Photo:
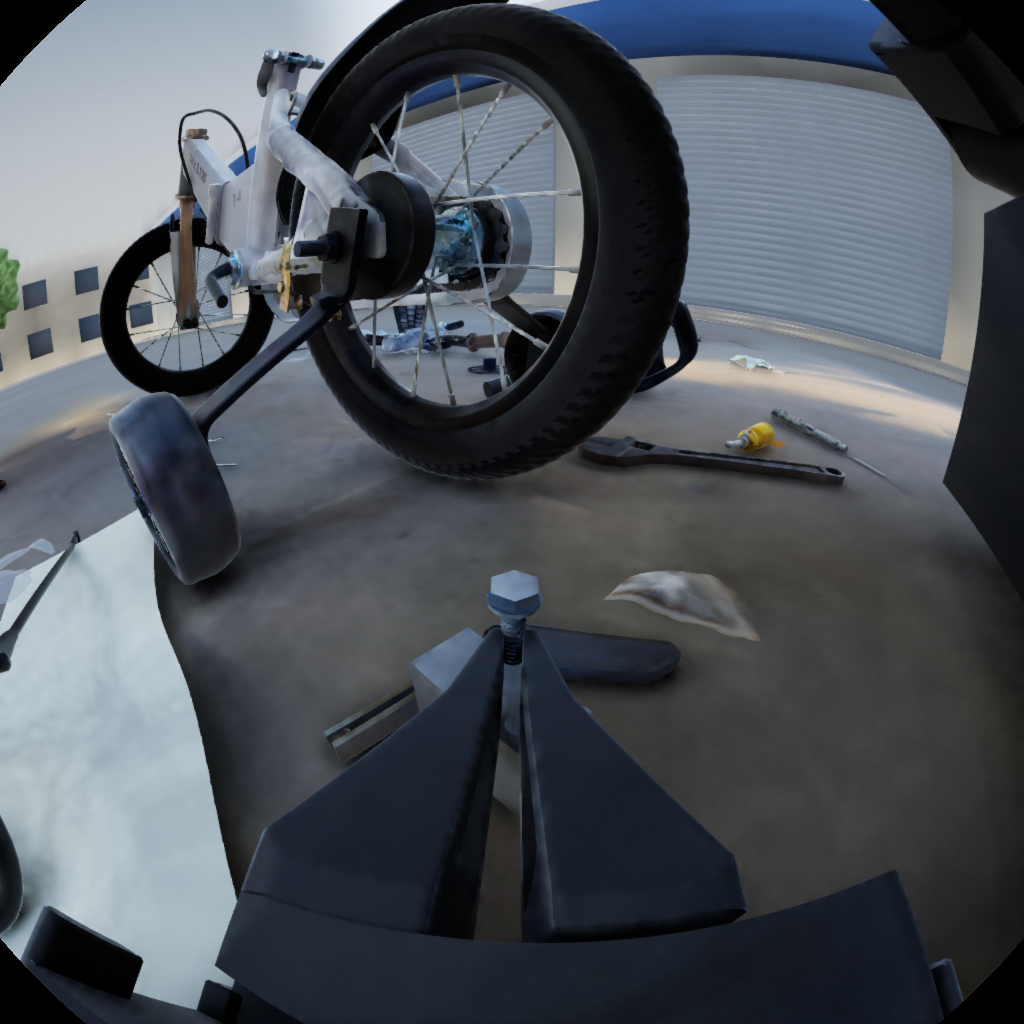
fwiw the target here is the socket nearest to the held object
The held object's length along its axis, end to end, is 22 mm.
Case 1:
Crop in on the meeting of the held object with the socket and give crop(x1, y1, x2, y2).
crop(400, 510, 660, 770)
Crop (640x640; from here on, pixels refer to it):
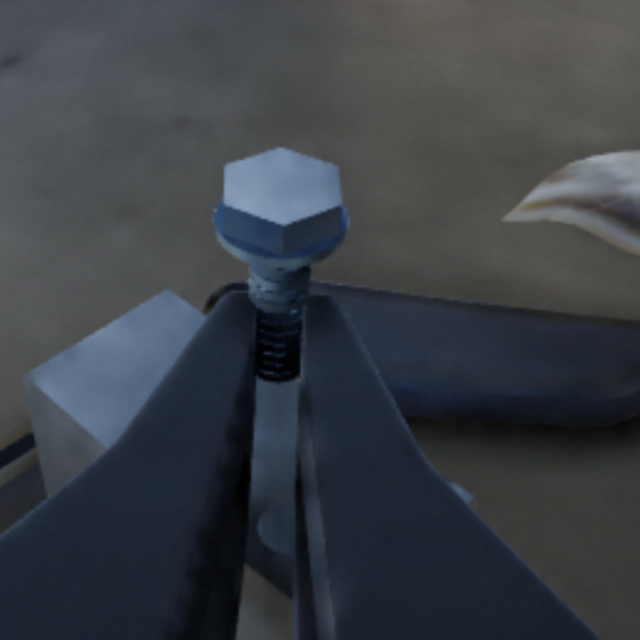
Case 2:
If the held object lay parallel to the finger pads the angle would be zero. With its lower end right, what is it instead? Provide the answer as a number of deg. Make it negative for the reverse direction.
0
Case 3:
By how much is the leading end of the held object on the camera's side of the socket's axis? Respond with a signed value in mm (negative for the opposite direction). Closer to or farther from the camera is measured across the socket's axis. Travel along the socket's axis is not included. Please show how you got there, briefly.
Lower end at (277, 362), socket at (290, 527)
Gap along the axis ≈ 16.6 mm
Pushed straight in, it lands at (276, 468)
Its miss has a component of 59.7 px away from the camera
Scale that way ≈ 7.35 px/mm
Offset = 59.7 / 7.35 = 8.1 mm
Final answer: -8.1
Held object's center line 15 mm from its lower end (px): (280, 244)
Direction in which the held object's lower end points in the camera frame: [-0.02, 0.89, 0.45]
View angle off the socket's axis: 36°
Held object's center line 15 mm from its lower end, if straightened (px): (278, 245)
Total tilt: 1°
